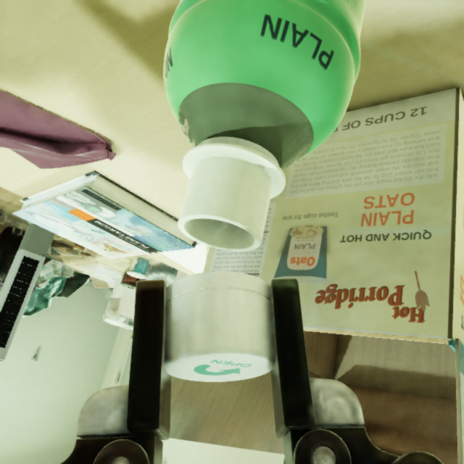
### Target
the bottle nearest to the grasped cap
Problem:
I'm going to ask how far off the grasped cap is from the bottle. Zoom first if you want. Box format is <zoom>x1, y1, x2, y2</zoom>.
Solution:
<zoom>110, 180, 330, 400</zoom>
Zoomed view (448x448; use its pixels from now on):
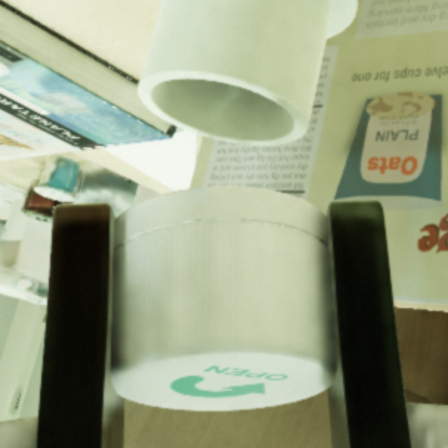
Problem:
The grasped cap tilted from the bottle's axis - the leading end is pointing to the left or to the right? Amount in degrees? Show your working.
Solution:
Leading end at [220, 234]
20 mm back along its center line: [223, 379]
If it were straight, that would be at [186, 380]
The difference has a component of 34.6 px to the right
At about 7.73 px/mm, that's 34.6 / 7.73 = 4.5 mm
Its tail end leans asin(4.5 / 20) = 13° that way, so its leading end points to the left
Final answer: left, 13°
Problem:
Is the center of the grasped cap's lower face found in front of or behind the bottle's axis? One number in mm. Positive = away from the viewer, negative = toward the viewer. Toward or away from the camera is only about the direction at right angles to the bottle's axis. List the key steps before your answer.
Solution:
Leading end at [220, 234], bottle at [222, 112]
Gap along the axis ≈ 17.2 mm
Pushed straight on, it lands at [246, 122]
Its miss has a component of 4.3 px away from the viewer
Scale that way ≈ 2.45 px/mm
Offset = 4.3 / 2.45 = 1.8 mm
Final answer: 1.8
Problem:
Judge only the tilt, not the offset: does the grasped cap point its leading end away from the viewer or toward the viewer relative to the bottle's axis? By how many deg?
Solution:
away, 11°
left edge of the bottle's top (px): [136, 92]
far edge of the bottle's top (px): [216, 140]
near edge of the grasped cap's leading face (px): [228, 185]
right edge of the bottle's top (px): [308, 132]
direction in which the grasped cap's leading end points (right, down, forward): [-0.03, -0.85, 0.52]
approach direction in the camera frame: [0.21, -0.90, 0.37]
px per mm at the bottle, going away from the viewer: 2.5
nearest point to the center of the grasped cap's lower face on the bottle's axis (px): [194, 225]
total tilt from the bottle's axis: 17°
